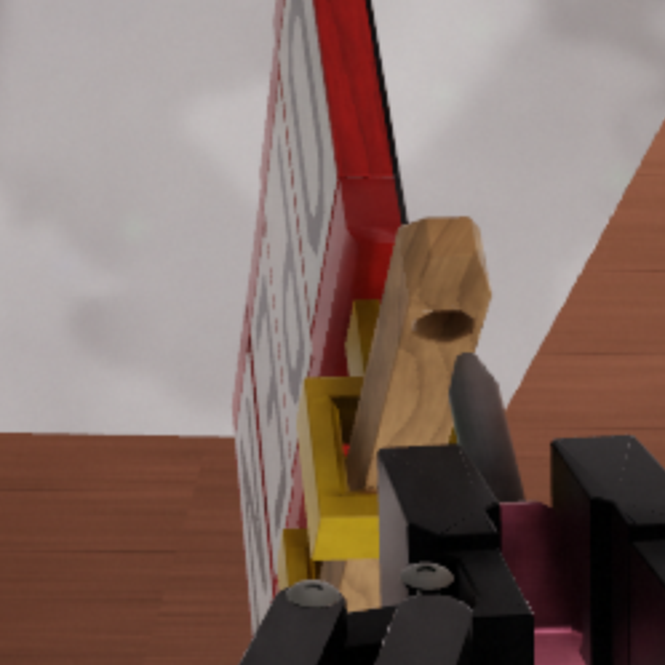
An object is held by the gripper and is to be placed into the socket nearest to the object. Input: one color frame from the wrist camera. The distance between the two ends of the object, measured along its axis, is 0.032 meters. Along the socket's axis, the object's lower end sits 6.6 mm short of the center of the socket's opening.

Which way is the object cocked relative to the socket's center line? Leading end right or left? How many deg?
Left, 2°

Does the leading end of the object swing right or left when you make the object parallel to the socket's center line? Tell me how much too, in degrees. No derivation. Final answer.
Right, 2°

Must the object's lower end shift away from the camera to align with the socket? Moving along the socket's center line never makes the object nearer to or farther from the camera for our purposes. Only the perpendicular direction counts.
Yes

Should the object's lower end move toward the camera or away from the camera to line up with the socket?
Away
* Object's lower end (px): [465, 355]
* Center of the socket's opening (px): [443, 325]
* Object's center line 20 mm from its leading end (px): [506, 538]
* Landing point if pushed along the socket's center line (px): [455, 299]
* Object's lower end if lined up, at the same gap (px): [453, 381]
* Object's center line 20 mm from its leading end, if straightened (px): [499, 541]
